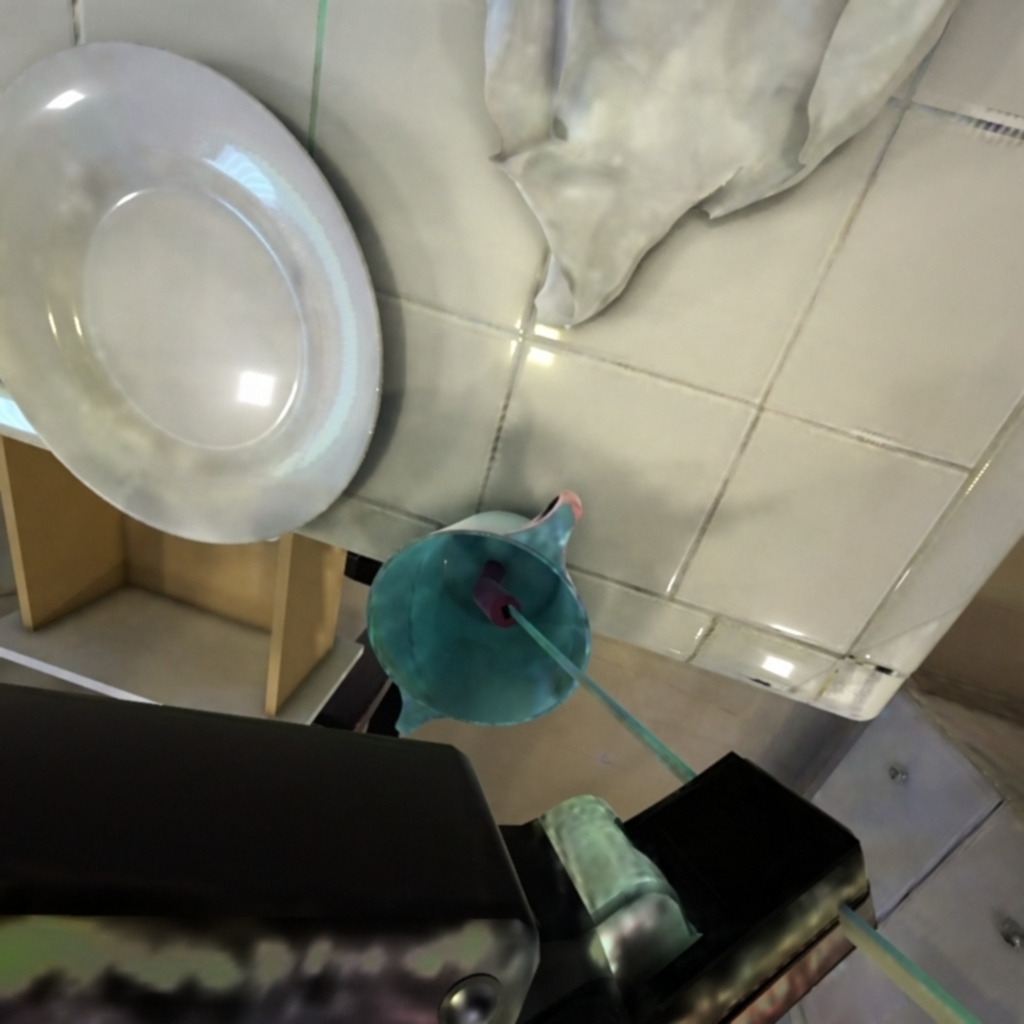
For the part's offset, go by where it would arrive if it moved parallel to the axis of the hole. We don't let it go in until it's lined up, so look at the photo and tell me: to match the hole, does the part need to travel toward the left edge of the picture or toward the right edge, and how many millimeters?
Toward the left edge, 1.3 mm
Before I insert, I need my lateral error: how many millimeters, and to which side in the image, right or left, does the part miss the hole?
1.3 mm, right
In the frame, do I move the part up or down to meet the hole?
down
